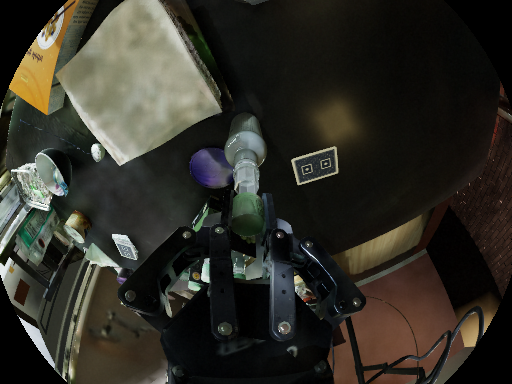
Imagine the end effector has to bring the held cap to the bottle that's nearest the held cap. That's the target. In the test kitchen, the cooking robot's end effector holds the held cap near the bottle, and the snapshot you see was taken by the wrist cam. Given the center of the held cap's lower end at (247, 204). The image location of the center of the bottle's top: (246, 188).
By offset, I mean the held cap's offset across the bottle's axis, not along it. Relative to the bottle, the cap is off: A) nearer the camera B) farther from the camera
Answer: B
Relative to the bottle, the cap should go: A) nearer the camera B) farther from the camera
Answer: A
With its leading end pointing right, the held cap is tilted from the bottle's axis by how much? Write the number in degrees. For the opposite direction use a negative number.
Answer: 1
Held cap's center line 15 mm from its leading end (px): (247, 218)
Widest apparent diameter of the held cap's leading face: 32 px
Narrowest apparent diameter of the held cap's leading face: 23 px
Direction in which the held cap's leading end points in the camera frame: [-0.05, -0.63, 0.78]
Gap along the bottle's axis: 15.3 mm
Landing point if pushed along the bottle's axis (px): (246, 192)
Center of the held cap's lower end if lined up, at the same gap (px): (247, 200)
